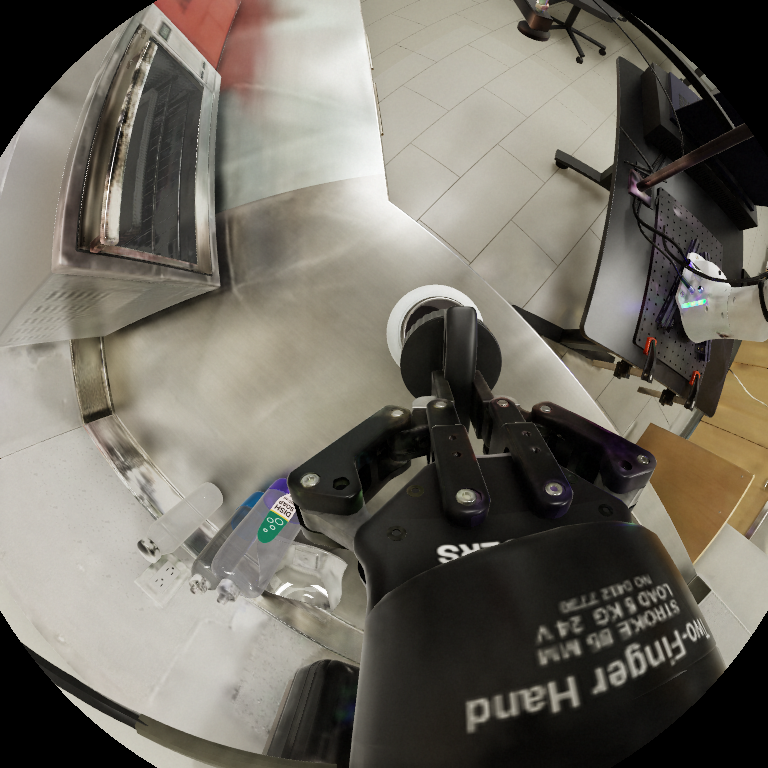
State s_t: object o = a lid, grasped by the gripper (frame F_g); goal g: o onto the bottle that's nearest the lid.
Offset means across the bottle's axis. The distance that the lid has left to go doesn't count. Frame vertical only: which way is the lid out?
Toward the bottom

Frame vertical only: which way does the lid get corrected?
Toward the top

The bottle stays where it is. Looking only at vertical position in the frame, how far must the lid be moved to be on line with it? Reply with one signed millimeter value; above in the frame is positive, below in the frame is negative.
+14.5 mm

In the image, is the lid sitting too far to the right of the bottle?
Yes

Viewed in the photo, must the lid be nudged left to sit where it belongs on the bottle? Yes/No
Yes

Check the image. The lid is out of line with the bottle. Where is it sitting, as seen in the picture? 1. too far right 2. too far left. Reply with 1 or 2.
1

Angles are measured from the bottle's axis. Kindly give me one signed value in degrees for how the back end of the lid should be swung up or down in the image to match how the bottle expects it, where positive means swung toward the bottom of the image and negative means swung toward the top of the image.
-15.5°

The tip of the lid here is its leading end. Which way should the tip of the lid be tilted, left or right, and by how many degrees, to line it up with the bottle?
Left, 1.5 degrees

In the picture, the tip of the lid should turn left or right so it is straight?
left

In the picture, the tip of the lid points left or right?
right
